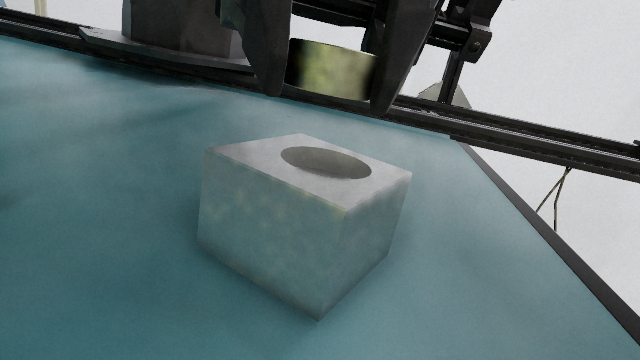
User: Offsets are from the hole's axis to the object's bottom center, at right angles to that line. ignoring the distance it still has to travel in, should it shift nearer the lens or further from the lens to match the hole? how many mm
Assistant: nearer the lens, 3.5 mm
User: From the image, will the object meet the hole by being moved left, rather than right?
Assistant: No
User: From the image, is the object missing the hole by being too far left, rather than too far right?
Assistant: Yes
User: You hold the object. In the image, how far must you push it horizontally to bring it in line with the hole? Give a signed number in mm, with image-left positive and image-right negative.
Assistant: -4.2 mm
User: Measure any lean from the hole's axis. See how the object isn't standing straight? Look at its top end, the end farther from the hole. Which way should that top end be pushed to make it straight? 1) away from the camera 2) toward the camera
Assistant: 2
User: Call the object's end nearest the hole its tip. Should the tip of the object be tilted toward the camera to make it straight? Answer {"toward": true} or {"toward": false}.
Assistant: {"toward": false}
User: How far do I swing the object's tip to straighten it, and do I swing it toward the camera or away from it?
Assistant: 2°, away from the camera
